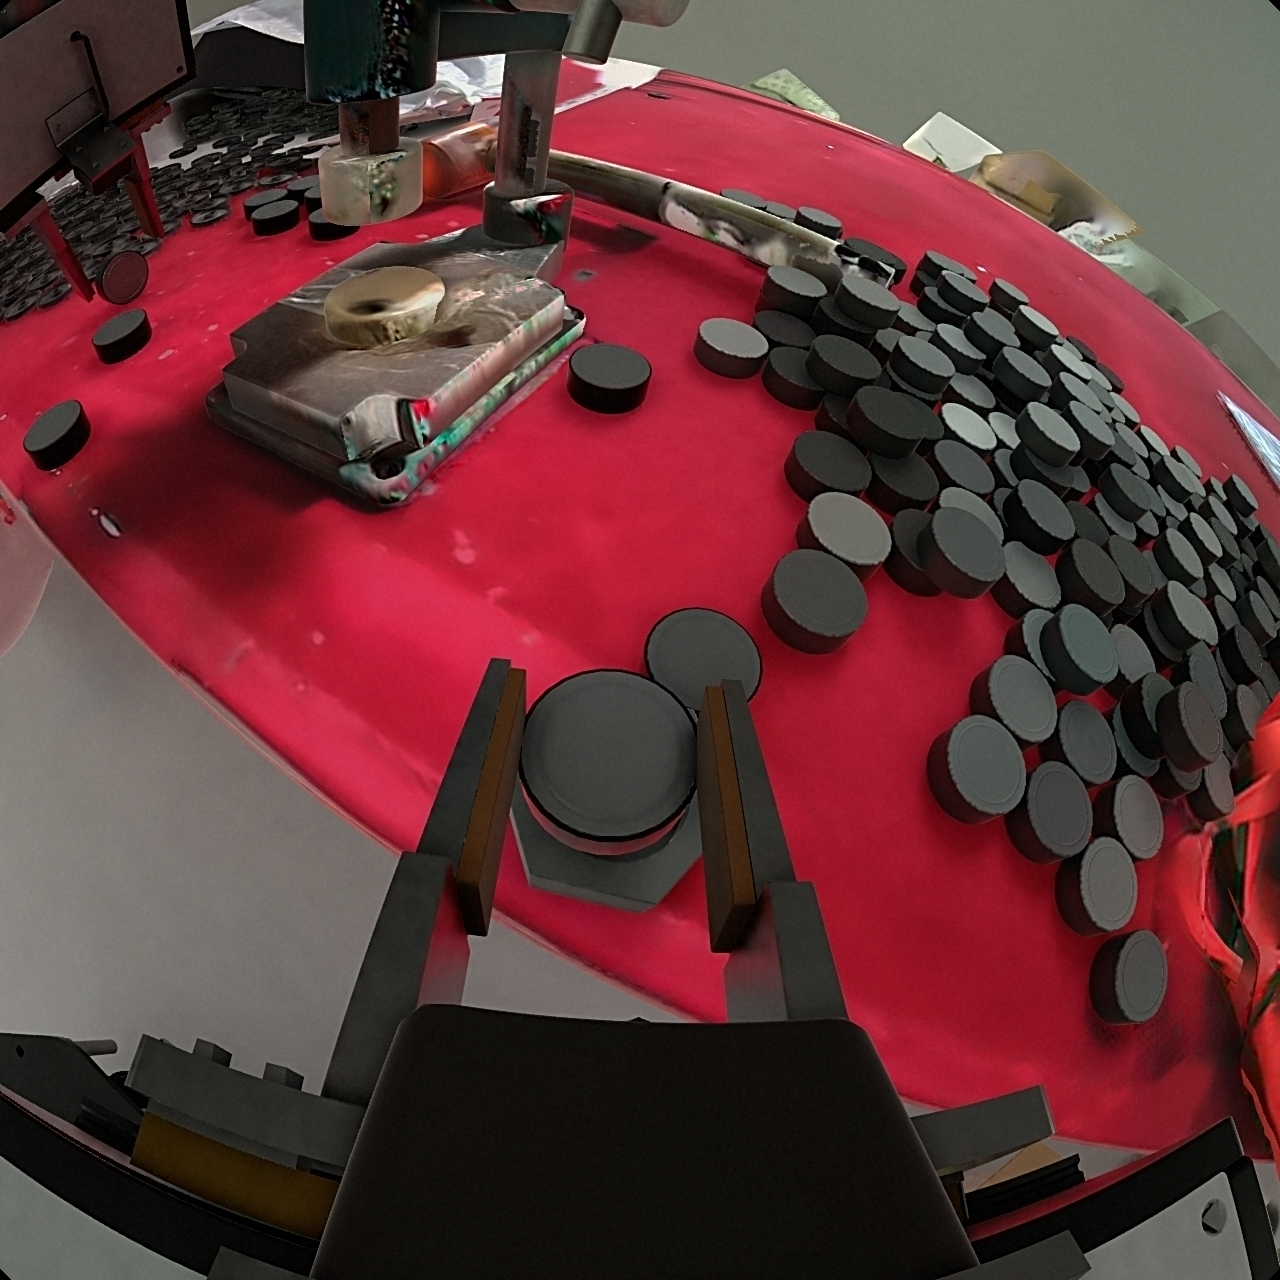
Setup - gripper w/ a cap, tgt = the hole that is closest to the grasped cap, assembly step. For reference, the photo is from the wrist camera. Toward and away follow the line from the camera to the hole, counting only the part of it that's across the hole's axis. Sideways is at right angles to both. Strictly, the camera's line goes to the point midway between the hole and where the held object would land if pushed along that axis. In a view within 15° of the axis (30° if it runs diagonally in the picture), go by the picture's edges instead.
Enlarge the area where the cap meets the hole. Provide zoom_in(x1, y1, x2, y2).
zoom_in(490, 590, 810, 910)
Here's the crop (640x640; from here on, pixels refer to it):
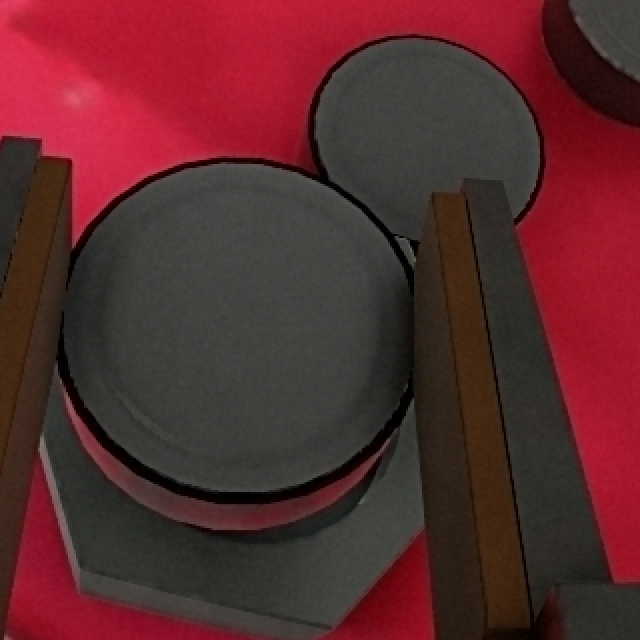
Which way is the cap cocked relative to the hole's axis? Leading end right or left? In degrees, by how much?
right, 4°
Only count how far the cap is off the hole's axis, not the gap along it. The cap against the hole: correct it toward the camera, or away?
away
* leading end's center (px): (233, 368)
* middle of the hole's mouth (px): (255, 395)
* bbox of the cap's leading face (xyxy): [66, 218, 398, 531]
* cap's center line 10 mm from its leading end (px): (238, 334)
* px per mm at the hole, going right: 8.5
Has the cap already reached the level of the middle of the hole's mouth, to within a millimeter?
no
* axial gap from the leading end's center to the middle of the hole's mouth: 18.6 mm
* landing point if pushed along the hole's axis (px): (213, 415)
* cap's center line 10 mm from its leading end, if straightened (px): (246, 336)
